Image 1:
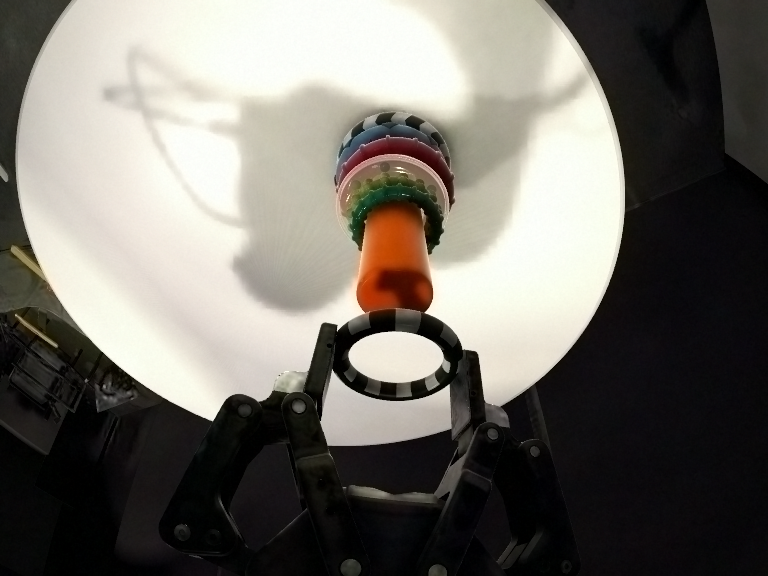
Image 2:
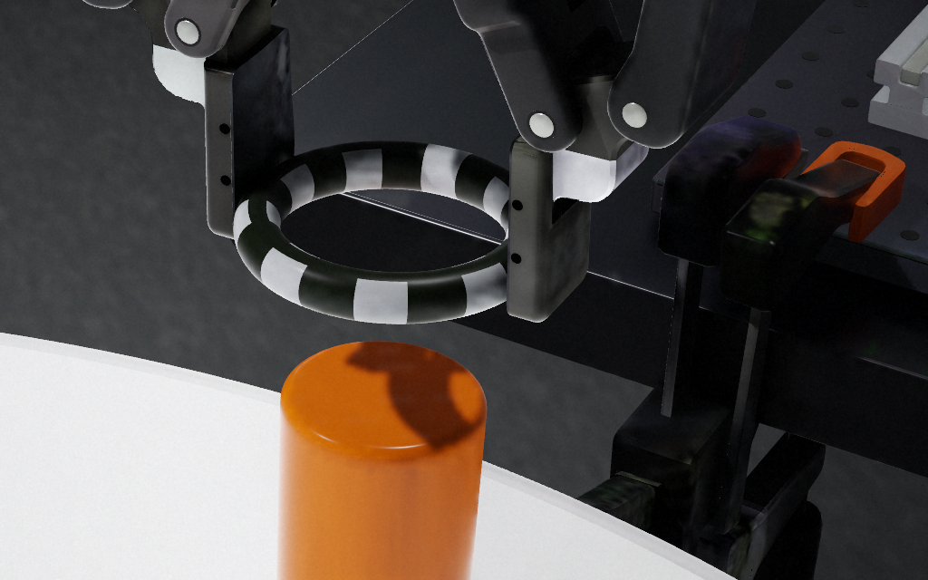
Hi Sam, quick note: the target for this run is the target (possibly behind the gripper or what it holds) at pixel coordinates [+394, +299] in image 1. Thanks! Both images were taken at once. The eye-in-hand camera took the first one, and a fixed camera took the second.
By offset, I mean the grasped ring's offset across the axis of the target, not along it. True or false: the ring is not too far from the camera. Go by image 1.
False
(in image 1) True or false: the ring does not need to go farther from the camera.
True
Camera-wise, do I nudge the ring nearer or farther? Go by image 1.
nearer
